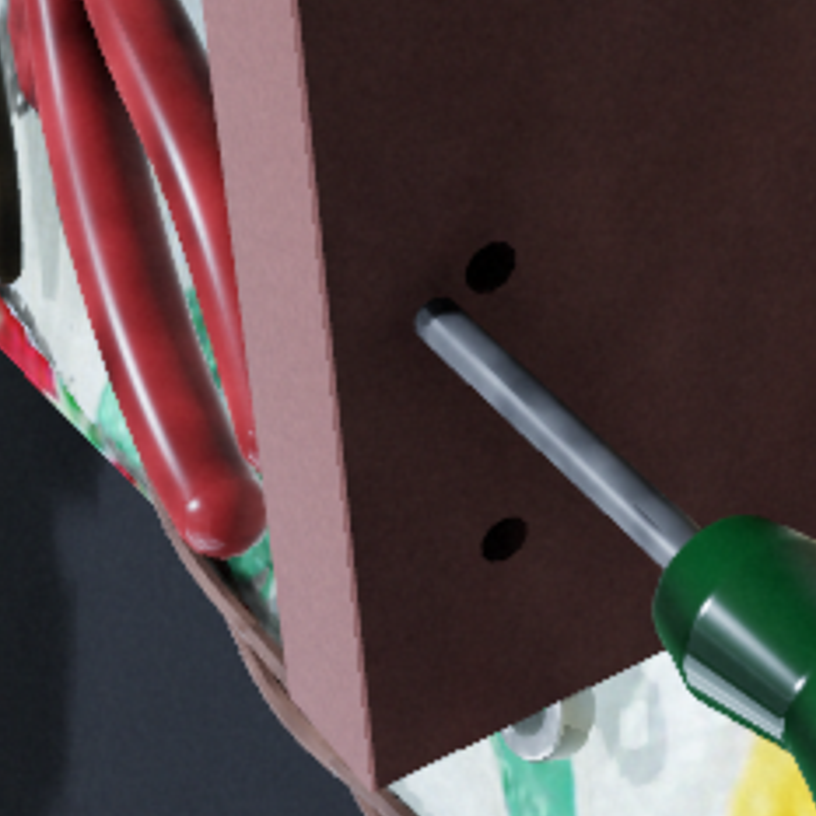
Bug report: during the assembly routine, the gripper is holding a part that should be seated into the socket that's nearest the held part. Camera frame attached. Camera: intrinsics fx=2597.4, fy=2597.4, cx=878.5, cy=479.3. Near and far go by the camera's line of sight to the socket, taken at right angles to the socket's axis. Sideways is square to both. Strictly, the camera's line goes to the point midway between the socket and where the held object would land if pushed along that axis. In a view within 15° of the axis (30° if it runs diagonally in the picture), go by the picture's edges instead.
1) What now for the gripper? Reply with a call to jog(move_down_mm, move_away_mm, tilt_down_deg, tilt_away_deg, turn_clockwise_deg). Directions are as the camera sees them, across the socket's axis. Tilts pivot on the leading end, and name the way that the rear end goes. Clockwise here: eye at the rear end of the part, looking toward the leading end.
jog(-7.6, 2.7, 0, 1, 0)
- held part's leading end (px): [433, 315]
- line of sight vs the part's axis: 44 degrees
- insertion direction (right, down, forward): [-0.62, -0.53, 0.58]
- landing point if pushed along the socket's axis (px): [426, 308]
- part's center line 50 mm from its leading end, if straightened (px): [722, 585]
